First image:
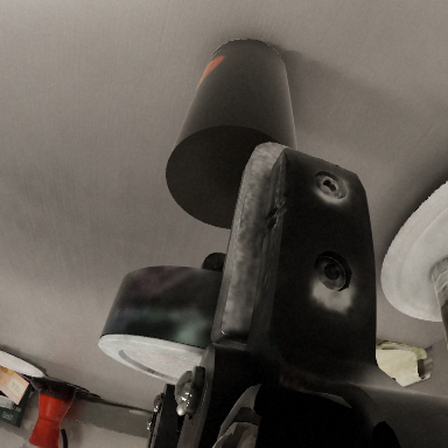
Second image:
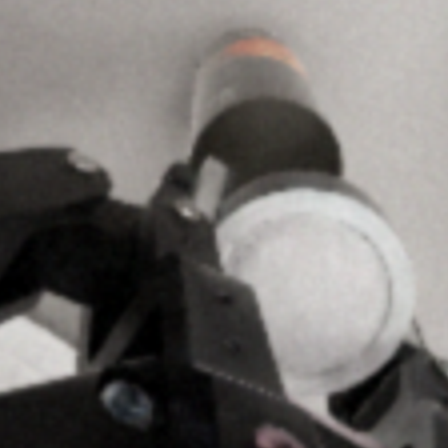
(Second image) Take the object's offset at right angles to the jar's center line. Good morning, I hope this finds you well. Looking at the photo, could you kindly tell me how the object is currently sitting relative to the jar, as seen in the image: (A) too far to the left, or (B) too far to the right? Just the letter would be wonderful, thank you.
B
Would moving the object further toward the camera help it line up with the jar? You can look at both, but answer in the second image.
Yes
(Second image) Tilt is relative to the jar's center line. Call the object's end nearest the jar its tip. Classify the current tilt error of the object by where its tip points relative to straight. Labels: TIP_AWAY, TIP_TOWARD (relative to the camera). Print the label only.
TIP_AWAY
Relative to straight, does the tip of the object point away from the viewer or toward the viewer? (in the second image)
away
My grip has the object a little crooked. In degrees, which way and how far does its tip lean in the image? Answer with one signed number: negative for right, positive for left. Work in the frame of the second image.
-2°
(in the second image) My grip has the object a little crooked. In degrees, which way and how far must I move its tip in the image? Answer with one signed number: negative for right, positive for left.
2°
